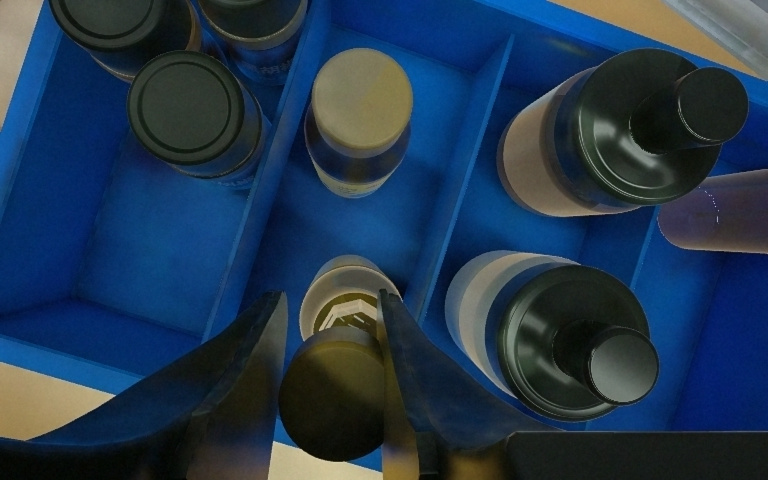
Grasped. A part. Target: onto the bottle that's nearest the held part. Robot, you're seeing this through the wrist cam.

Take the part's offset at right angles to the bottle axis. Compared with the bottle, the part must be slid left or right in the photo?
Right
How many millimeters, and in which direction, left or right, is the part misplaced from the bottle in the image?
3.9 mm, left
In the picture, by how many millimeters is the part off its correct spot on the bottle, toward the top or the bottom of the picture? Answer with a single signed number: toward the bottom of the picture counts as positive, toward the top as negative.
+6.5 mm
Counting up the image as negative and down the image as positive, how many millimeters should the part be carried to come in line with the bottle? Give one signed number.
-6.5 mm
